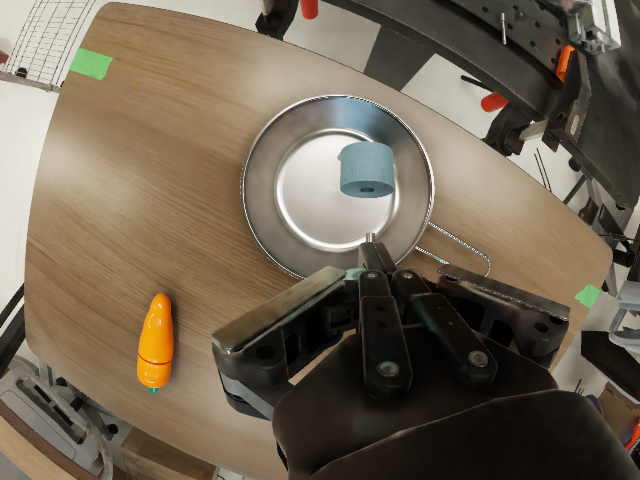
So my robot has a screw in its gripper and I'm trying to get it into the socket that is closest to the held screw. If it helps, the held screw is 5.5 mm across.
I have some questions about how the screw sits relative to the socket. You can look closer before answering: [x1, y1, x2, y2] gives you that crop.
[320, 180, 420, 280]
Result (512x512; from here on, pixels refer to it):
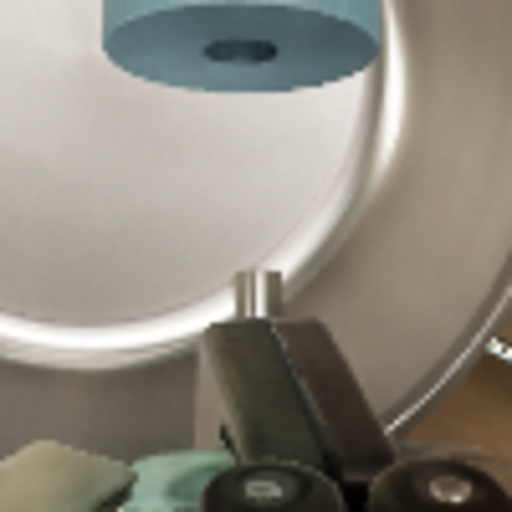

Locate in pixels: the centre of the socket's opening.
(240, 51)

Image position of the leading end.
(256, 271)

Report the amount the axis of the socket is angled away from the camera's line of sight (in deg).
71°

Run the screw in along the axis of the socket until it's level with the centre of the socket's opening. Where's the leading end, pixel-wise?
(258, 53)

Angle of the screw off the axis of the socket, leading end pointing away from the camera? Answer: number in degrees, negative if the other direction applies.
-5

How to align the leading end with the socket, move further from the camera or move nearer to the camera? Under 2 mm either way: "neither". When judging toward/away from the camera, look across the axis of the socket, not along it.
neither
